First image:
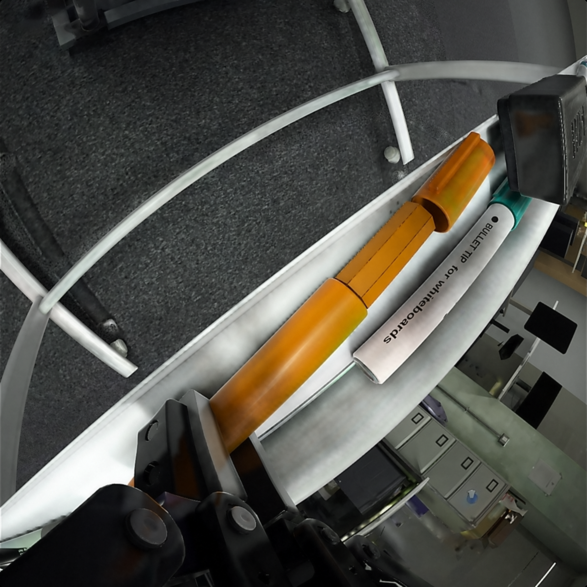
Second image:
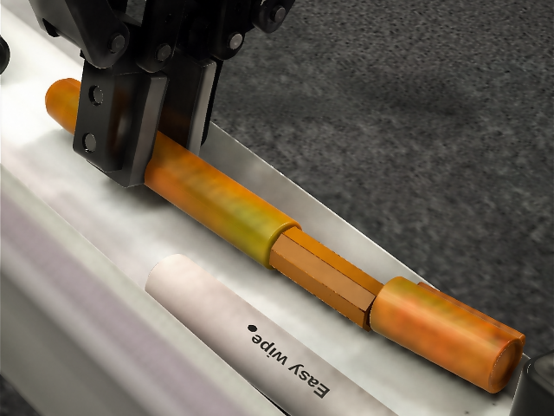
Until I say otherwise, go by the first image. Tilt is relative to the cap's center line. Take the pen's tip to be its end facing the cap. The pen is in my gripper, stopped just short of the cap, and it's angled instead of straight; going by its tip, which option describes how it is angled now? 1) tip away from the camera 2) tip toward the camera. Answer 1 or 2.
1

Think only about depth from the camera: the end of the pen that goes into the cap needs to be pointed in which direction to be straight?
Toward the camera

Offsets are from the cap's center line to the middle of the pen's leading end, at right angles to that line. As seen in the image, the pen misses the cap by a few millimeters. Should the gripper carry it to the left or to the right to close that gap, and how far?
To the right, 2.3 mm

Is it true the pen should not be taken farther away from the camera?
Yes

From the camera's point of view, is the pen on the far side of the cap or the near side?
The far side

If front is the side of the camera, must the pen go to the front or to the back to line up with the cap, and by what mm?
To the front, 2.5 mm.
